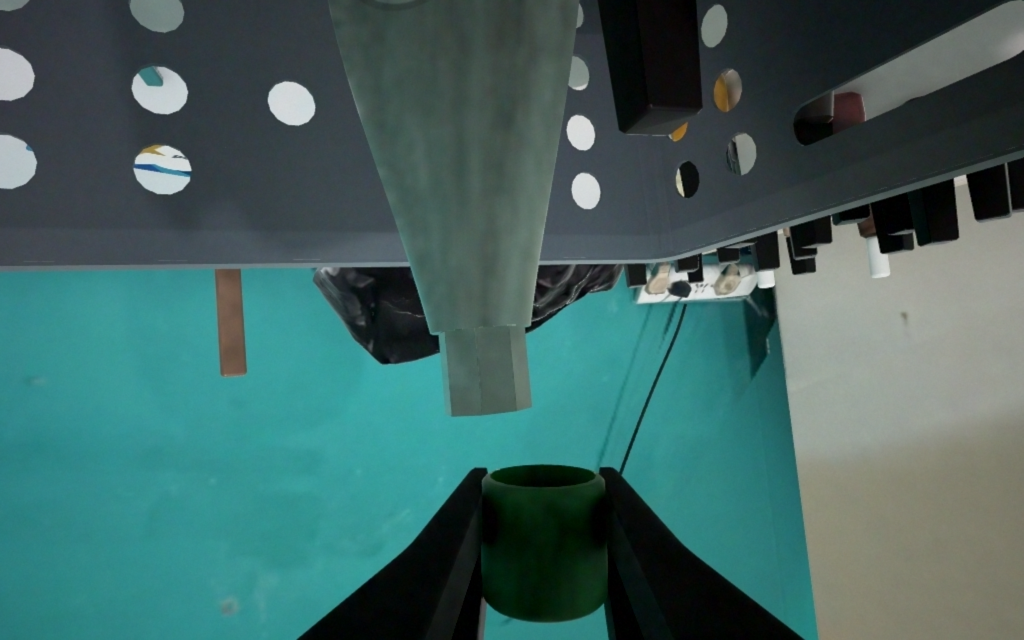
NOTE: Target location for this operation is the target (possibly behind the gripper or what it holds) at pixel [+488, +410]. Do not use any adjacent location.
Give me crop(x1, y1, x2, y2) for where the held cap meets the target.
crop(370, 250, 760, 640)
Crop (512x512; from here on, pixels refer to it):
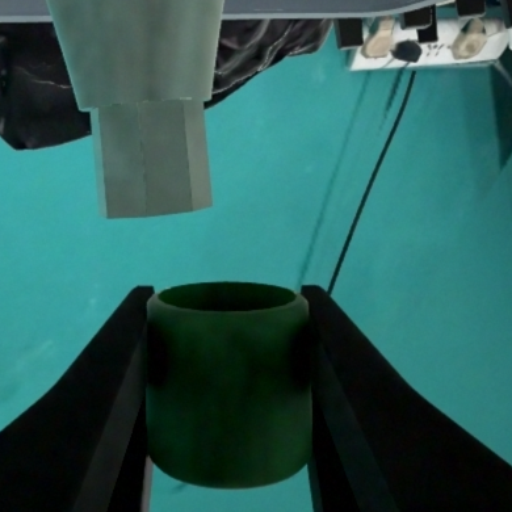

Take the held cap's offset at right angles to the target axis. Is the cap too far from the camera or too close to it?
Too close to the camera, by 11.6 mm.

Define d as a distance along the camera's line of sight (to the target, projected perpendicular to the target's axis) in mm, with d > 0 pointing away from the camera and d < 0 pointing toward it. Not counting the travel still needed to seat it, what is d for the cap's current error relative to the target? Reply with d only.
-11.6

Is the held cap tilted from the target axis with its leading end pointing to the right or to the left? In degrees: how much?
5° right

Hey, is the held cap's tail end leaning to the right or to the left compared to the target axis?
left

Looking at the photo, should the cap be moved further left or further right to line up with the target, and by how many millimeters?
Further left, 9.4 mm

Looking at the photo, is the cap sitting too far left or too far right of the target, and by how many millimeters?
Too far right, 9.4 mm

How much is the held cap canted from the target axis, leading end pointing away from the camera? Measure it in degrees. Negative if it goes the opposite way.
-1

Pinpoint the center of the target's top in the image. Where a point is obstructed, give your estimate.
(155, 211)

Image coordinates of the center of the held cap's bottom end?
(226, 294)

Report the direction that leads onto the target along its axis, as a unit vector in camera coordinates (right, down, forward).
[-0.09, -0.99, 0.07]

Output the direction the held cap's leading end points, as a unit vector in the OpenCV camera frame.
[-0.01, -1.00, 0.06]

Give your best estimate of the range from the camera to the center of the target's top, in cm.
11.7 cm

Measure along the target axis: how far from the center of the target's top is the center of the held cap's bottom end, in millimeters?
11.5 mm

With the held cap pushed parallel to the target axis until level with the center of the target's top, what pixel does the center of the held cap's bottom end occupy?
(219, 212)

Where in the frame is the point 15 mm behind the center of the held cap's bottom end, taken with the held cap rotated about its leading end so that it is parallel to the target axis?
(237, 404)
